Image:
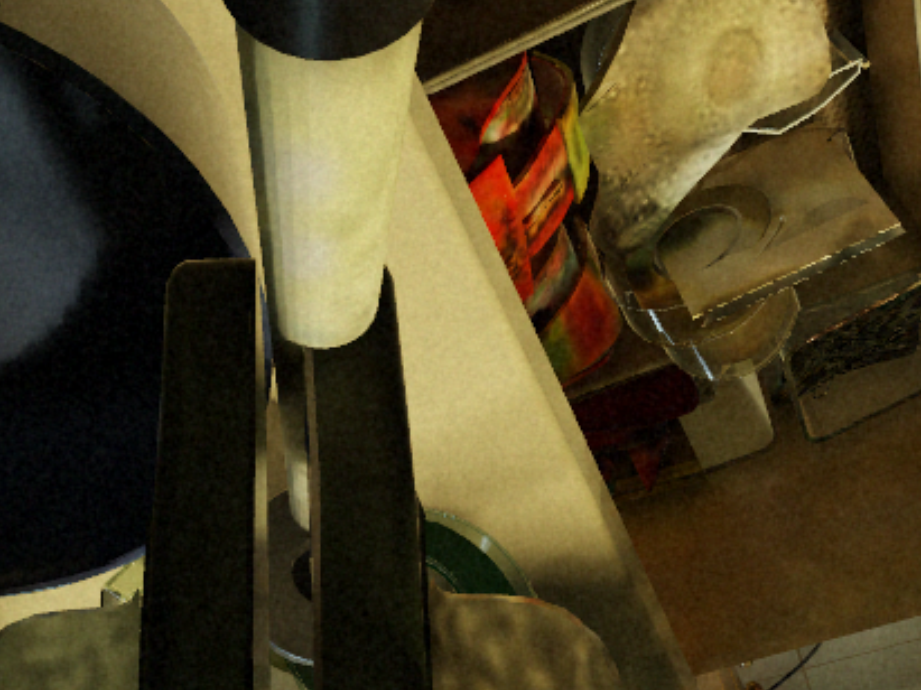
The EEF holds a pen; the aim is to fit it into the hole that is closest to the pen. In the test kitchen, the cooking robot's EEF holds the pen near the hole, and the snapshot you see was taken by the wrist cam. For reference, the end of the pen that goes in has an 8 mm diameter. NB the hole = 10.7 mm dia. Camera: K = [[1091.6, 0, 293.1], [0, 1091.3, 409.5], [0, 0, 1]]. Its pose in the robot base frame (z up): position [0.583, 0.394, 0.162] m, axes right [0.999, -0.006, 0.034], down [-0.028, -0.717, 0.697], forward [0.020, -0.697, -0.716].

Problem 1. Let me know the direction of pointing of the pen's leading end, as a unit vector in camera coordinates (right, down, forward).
[0.02, 0.27, 0.96]
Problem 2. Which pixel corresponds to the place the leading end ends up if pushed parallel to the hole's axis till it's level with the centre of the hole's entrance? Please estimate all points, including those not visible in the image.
(316, 513)
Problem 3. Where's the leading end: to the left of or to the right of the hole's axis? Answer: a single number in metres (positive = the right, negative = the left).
-0.0016
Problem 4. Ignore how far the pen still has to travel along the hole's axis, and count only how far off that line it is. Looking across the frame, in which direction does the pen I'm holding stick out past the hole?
To the left.
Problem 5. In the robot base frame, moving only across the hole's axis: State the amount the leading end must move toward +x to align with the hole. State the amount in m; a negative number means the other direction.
+0.0013
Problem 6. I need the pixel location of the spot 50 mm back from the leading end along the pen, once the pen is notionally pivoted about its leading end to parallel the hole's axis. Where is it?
(335, 430)
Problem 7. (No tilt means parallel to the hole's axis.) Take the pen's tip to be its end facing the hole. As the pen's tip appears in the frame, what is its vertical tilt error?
Tip tilted down
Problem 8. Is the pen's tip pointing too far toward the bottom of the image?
Yes
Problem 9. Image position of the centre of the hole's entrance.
(327, 569)
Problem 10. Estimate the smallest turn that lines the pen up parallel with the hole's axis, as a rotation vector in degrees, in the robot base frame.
[2, 1, -1]
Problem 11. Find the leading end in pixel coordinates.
(318, 506)
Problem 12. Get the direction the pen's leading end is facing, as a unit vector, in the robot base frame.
[0.03, -0.86, -0.50]
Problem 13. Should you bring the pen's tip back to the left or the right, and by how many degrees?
The left, 2°
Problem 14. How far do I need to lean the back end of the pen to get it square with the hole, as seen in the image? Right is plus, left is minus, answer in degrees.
2°
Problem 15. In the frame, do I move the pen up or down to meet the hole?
down
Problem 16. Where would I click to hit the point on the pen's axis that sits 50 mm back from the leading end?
(319, 413)
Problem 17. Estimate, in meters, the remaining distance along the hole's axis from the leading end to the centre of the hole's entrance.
Hard to tell when looking along the axis: roughly 0.0020 to 0.0190 m. A look from the side would help.
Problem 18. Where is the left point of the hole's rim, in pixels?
(291, 569)
